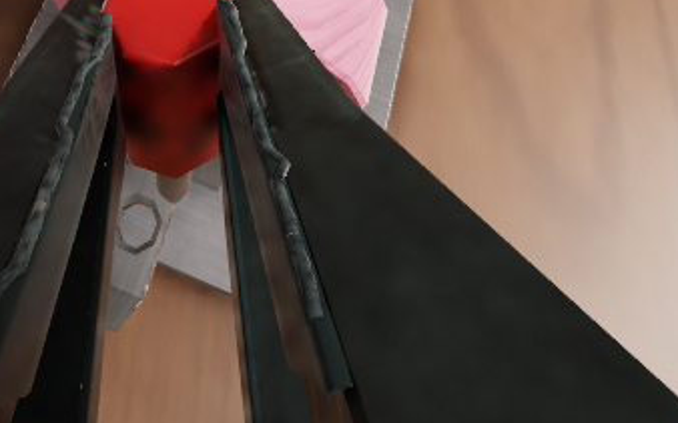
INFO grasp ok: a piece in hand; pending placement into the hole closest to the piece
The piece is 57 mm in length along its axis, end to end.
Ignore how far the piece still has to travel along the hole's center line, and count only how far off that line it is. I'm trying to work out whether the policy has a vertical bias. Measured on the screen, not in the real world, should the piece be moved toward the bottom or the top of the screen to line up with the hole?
Bottom
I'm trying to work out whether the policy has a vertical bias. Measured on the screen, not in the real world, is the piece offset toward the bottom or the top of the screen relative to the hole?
Top
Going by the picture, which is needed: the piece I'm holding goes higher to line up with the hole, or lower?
lower
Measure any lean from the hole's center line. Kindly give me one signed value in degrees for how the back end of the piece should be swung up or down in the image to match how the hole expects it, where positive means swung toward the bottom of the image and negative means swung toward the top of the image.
+16°
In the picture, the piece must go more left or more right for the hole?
More left
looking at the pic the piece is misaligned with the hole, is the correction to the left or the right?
to the left
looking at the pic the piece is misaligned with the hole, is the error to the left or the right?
to the right
